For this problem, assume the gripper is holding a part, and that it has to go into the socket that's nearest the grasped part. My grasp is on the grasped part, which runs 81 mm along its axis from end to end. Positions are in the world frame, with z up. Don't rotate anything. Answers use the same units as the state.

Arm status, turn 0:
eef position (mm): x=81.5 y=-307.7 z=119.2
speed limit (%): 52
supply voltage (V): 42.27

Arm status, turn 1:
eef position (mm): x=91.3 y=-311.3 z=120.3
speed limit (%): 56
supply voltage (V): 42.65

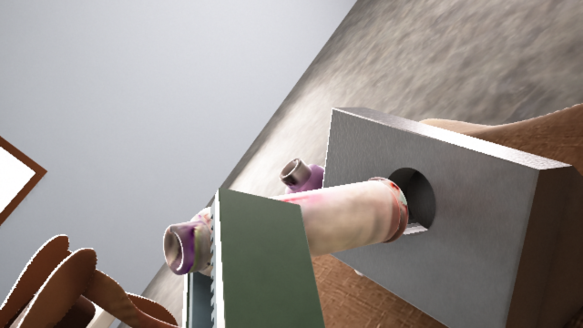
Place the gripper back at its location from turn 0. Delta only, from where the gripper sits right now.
x=-9.8 y=3.6 z=-1.1
